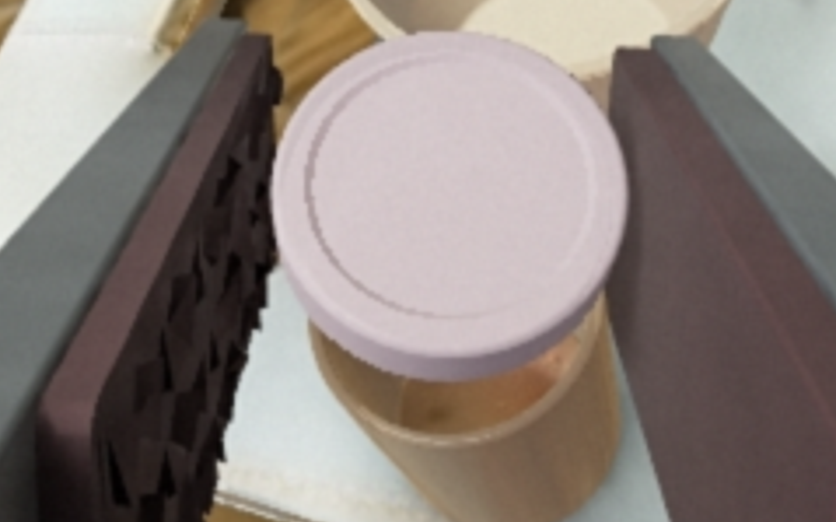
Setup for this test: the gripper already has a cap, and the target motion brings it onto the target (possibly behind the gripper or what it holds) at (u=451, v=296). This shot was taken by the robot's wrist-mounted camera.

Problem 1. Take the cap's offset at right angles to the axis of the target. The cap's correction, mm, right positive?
-1.8 mm
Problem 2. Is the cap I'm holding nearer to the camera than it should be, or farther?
It's farther than it should be.
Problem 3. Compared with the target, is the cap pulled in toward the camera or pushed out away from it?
Pushed out
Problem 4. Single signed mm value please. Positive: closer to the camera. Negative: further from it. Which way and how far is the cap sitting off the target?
-3.6
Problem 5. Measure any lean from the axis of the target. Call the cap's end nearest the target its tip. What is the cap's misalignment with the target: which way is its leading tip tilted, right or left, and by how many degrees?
Left, 10 degrees
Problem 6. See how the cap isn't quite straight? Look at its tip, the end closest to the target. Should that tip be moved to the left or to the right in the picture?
Right
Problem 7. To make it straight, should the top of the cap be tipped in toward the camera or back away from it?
It should be tipped 6 degrees back away from the camera.
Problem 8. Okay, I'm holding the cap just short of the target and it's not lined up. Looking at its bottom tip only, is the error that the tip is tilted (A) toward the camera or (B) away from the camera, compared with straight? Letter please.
B
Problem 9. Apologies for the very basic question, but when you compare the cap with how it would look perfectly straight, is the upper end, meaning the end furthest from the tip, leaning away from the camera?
No
